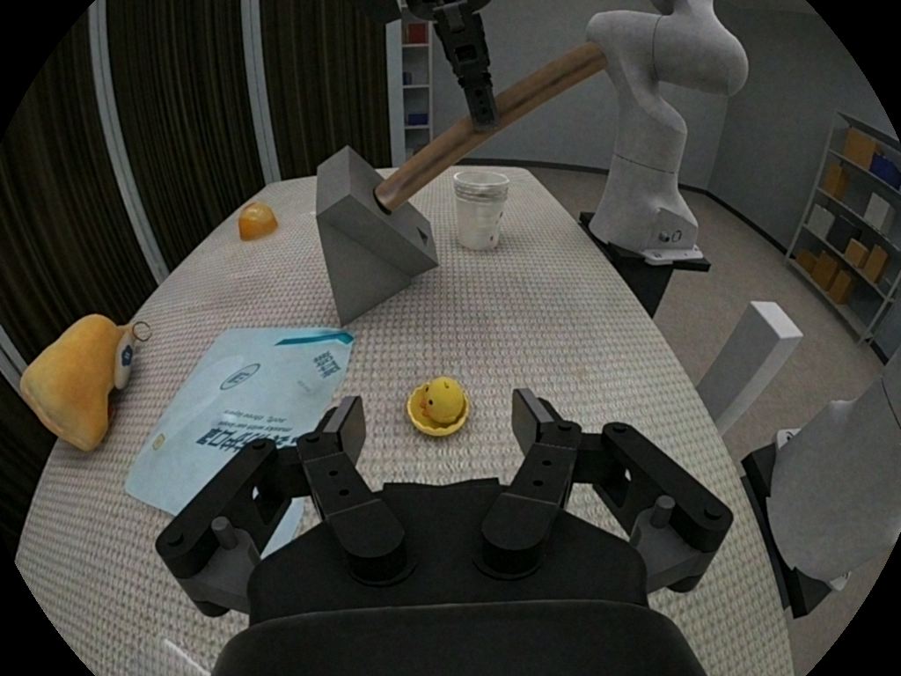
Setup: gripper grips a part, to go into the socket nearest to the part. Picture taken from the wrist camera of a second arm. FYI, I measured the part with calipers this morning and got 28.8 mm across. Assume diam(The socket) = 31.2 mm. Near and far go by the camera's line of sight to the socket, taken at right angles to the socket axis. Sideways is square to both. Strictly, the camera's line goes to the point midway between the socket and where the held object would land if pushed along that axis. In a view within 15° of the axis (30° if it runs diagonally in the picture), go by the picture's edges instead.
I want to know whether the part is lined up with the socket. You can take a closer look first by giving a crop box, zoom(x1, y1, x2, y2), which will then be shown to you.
zoom(340, 110, 490, 260)
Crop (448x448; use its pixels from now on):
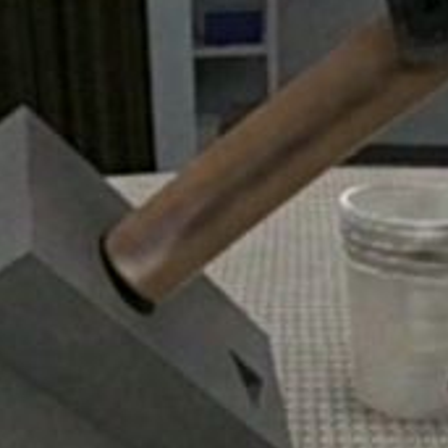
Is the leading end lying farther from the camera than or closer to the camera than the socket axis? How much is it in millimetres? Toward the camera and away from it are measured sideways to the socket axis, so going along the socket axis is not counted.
Hard to tell from this view: probably between 5.0 mm closer and 5.0 mm farther. I'd look again from closer, or from another side.
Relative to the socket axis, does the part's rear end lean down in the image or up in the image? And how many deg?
up, 11°
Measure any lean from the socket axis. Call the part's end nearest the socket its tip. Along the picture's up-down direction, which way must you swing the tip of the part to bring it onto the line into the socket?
Upward
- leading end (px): (134, 269)
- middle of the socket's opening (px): (127, 274)
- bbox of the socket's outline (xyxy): [98, 232, 155, 316]
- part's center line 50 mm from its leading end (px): (252, 171)
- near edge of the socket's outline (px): (111, 283)
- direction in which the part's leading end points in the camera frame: [-0.78, 0.45, 0.43]
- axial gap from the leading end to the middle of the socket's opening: 2.9 mm
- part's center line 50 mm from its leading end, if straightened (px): (269, 196)
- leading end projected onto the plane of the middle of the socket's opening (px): (127, 273)
